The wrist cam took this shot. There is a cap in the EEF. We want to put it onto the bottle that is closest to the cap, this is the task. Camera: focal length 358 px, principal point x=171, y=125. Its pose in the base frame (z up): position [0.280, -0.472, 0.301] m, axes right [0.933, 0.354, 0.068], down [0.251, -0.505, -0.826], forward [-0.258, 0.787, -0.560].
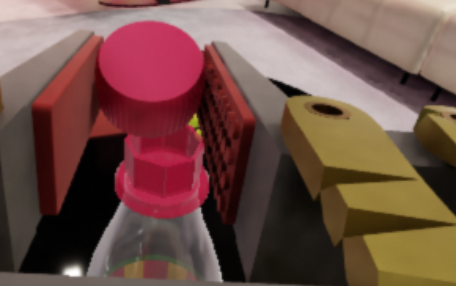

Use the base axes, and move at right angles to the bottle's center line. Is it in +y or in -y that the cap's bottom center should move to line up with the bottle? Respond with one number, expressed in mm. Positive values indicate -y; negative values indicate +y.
2.6
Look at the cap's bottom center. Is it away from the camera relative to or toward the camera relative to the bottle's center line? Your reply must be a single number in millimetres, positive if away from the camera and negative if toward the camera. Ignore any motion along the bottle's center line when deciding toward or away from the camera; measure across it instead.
4.9
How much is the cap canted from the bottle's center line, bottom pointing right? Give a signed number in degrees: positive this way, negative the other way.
-1
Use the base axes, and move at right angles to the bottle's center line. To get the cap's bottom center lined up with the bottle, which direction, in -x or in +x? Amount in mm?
+x, 6.8 mm
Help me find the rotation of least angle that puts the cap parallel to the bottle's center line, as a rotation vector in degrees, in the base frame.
[-24, -10, 0]
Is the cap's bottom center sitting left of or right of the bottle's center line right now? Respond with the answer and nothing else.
left
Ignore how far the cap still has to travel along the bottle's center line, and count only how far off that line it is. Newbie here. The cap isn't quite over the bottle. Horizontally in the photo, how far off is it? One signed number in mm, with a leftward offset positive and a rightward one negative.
+5.5 mm
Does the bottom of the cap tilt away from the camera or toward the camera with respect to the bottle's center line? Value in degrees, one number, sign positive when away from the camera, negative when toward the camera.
26
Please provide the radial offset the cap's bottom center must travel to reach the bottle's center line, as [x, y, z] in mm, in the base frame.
[6.8, -2.6, 0.0]
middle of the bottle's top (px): x=165, y=140
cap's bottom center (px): x=149, y=93
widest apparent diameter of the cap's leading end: 102 px
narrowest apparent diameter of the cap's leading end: 83 px
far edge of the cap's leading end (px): x=152, y=54
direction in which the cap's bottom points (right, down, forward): [-0.08, 0.50, 0.86]
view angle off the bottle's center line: 54 degrees
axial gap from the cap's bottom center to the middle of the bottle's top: 13.6 mm
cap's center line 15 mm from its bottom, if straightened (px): x=151, y=45
